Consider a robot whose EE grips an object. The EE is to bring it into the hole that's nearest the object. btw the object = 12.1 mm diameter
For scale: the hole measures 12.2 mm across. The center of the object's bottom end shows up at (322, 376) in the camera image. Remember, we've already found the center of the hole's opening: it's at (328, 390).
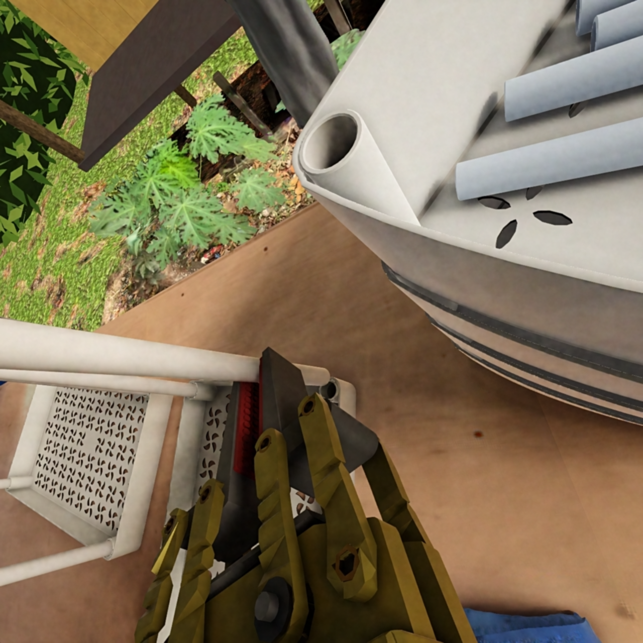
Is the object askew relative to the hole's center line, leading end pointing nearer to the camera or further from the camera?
further

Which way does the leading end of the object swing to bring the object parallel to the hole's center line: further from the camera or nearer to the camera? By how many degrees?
5 deg nearer

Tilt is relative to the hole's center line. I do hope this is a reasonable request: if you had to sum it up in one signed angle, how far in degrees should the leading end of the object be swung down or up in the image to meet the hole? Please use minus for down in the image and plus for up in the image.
-4°

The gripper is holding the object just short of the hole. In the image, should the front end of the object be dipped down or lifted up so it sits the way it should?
down
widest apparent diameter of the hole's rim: 17 px
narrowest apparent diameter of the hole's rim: 15 px
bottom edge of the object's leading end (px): (320, 385)
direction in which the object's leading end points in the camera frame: [0.46, 0.19, 0.87]
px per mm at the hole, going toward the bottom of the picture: 1.4
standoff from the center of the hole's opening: 13.8 mm
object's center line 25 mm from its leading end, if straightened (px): (302, 371)
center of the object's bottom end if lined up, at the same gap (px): (318, 388)
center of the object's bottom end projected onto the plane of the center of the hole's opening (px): (332, 379)
